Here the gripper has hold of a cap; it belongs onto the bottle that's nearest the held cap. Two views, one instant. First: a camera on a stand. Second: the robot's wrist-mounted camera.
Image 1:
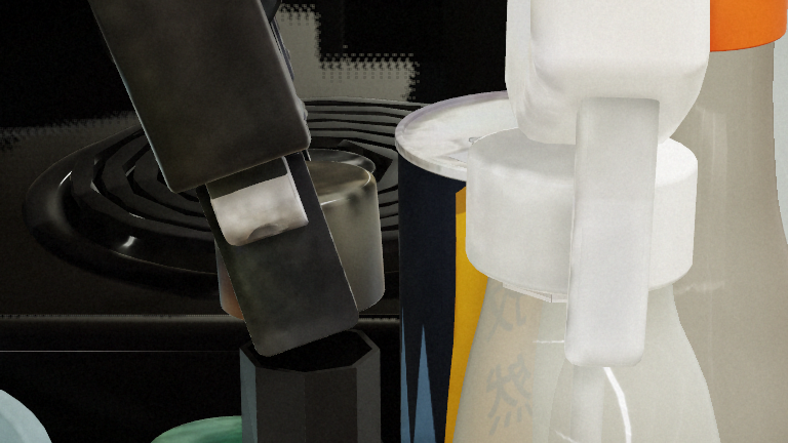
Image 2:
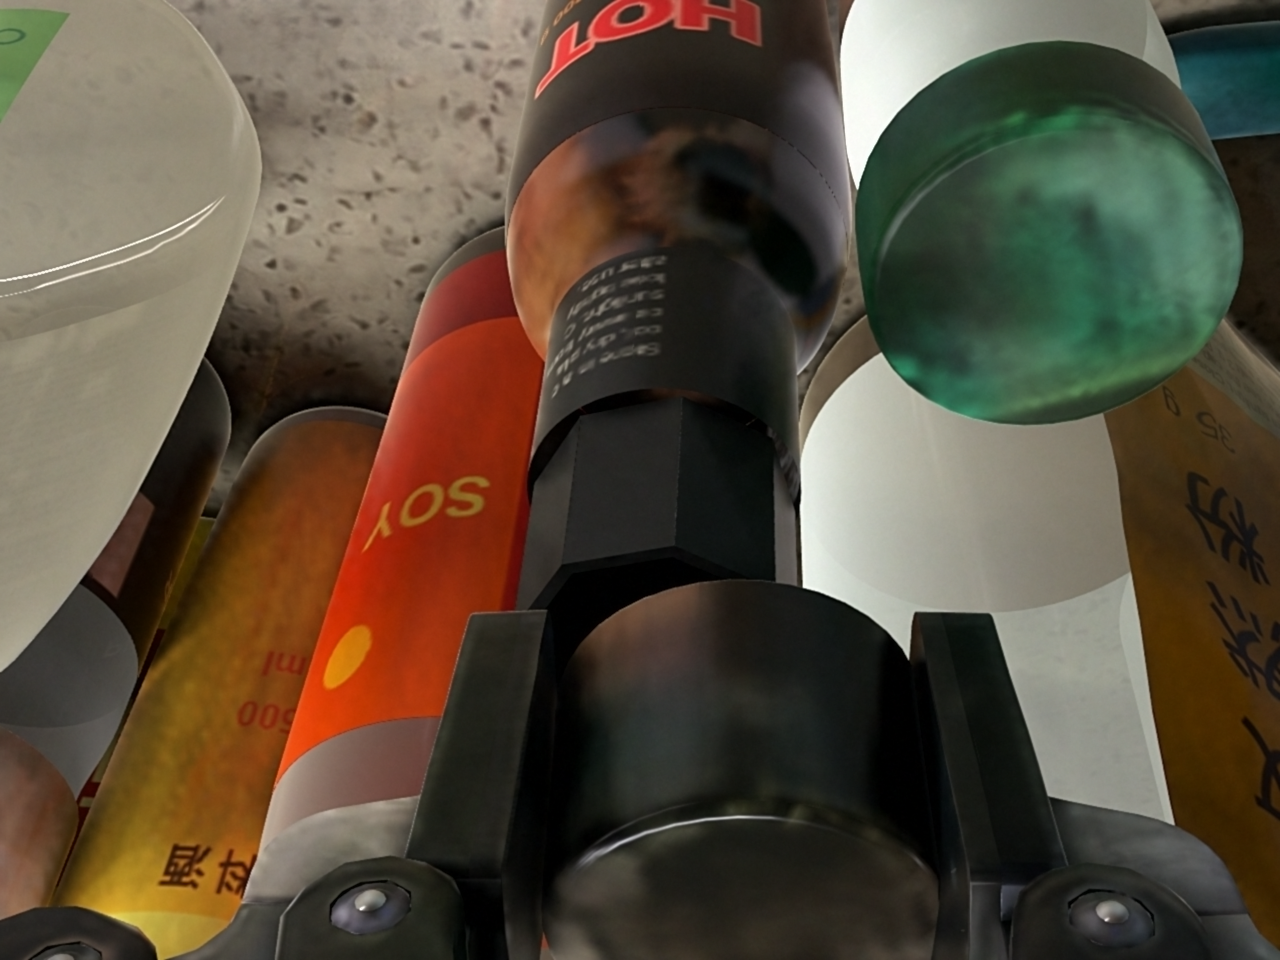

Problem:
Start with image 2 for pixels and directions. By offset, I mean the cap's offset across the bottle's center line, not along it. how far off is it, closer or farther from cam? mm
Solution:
closer, 0.7 mm

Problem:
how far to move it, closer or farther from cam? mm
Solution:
farther, 0.7 mm

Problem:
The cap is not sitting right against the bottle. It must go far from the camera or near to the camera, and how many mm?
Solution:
Far from the camera, by 0.7 mm.

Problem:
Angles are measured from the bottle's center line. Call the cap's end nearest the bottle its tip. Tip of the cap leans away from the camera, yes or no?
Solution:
Yes

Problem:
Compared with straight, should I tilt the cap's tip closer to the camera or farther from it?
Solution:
Closer to the camera.

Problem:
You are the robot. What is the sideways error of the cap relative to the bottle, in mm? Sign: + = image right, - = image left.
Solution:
+8.0 mm
